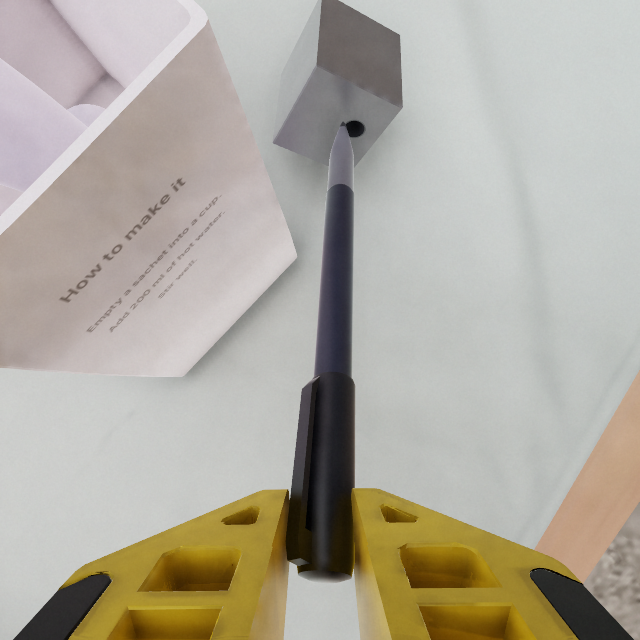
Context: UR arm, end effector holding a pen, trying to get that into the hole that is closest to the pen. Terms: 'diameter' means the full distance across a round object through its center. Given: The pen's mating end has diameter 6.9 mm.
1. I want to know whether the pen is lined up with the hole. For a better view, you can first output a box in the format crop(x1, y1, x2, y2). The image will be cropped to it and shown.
crop(270, 60, 420, 210)
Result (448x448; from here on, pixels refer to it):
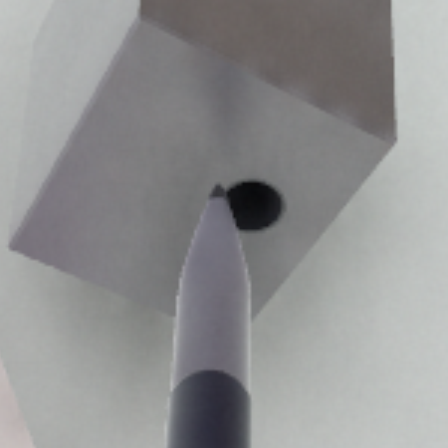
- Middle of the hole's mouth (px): [251, 206]
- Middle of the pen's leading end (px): [218, 186]
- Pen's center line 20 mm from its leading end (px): [214, 282]
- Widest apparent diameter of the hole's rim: 62 px
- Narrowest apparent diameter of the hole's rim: 49 px
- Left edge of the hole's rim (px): [220, 206]
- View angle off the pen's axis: 30.2°
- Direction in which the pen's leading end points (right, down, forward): [0.05, -0.79, 0.61]
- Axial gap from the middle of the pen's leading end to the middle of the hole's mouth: 2.9 mm
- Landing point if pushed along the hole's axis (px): [219, 169]
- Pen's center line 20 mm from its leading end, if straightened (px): [213, 310]
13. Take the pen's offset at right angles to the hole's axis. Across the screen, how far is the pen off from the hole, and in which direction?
4.1 mm to the left
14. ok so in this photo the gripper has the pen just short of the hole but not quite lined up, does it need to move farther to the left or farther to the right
farther to the right
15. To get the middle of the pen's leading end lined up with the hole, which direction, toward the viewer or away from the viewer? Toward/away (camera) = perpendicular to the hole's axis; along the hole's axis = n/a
Away
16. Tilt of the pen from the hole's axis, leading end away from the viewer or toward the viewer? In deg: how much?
11.0° away
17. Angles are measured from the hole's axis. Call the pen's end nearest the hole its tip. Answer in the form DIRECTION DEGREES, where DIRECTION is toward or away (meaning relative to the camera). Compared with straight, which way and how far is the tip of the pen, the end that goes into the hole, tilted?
away 11.0
